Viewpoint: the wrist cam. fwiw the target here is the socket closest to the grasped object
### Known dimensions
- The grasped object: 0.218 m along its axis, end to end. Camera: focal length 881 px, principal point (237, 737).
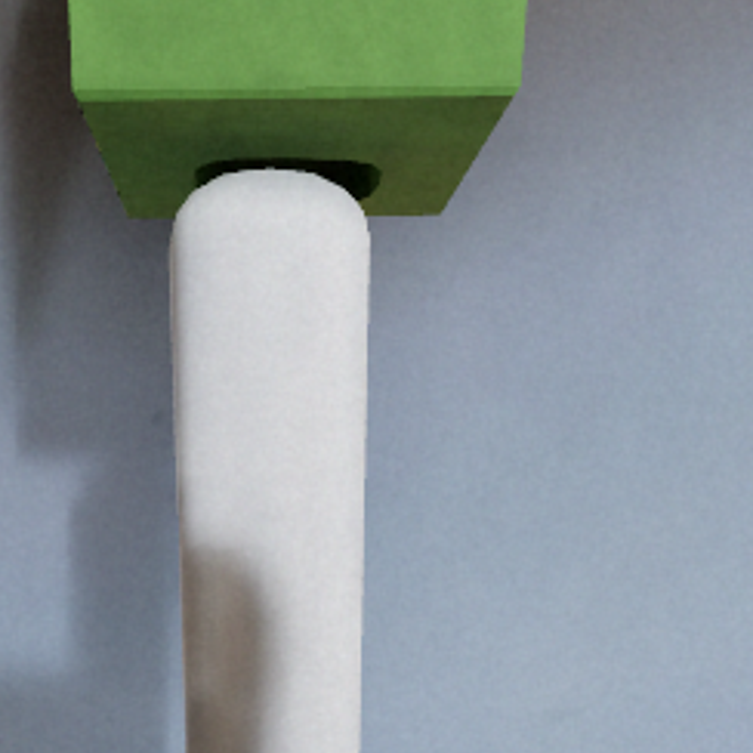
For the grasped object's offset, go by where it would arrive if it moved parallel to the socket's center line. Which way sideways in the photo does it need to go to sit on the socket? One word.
right
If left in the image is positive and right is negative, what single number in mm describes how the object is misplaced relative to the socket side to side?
+1.9 mm
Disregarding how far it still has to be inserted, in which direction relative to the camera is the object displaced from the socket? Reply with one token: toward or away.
toward
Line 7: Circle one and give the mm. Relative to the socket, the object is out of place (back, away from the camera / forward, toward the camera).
Forward, toward the camera, 11.0 mm
